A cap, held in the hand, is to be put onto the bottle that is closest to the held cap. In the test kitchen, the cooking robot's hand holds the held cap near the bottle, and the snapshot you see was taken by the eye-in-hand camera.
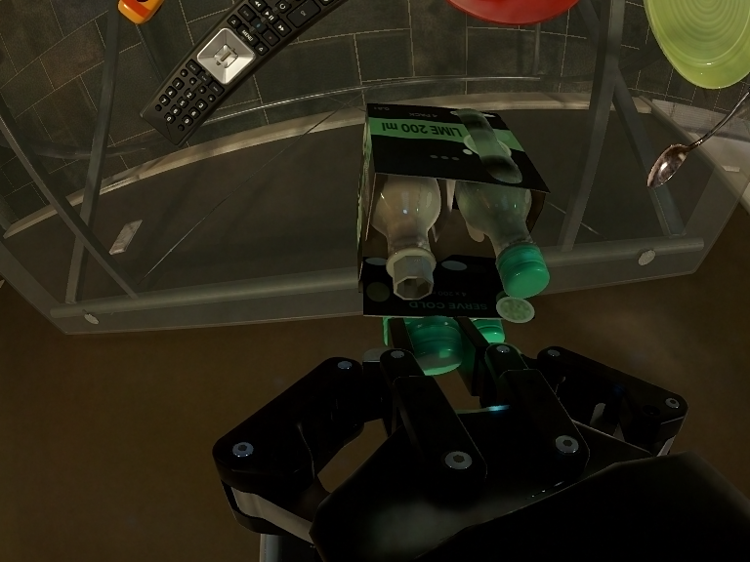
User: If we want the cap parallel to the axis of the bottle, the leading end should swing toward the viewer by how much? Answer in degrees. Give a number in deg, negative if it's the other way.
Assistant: -0.7
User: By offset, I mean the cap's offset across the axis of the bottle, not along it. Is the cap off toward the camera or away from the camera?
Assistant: toward the camera
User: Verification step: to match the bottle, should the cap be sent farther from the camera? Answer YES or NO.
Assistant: YES
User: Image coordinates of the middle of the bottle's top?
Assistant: (413, 288)
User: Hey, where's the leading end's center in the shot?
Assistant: (430, 330)
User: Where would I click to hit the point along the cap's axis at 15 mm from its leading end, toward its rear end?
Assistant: (434, 360)
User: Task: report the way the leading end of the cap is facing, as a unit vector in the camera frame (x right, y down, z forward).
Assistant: [-0.03, -0.79, 0.62]
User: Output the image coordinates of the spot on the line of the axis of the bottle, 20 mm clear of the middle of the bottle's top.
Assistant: (417, 322)
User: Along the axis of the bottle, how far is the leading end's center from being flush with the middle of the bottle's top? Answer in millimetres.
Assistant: 27 mm
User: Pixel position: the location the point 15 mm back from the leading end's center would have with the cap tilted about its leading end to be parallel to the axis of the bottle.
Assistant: (434, 360)
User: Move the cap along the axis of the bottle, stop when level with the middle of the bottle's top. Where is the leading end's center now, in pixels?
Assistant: (424, 283)
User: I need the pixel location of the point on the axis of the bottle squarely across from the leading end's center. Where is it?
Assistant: (418, 334)
